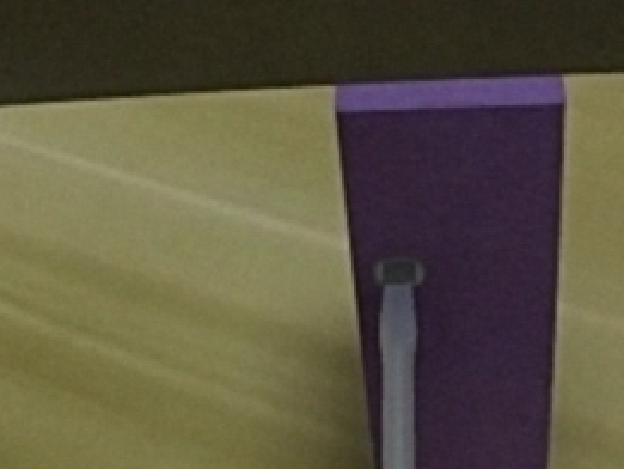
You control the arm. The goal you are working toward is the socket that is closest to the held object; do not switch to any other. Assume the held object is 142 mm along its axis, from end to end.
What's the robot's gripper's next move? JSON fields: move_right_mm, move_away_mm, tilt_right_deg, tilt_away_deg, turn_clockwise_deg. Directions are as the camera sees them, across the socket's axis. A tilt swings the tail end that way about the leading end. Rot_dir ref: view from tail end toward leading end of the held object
{"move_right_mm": 0.0, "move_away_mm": 3.6, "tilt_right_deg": -1, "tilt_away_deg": 2, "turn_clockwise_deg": 0}

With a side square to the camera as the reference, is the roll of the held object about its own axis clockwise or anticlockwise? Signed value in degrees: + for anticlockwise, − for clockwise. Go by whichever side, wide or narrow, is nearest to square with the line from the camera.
2

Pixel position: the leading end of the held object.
(398, 286)

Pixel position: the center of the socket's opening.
(398, 272)

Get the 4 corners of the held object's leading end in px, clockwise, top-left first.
(383, 284), (412, 283), (412, 289), (383, 289)

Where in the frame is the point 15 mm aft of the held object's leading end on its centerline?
(398, 373)

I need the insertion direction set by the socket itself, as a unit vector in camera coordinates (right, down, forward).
[0.02, -0.66, 0.75]

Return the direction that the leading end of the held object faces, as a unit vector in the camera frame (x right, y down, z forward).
[0.01, -0.64, 0.77]

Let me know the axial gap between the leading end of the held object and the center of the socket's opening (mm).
6.3

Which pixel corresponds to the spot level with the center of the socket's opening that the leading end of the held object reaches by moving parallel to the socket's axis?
(398, 252)
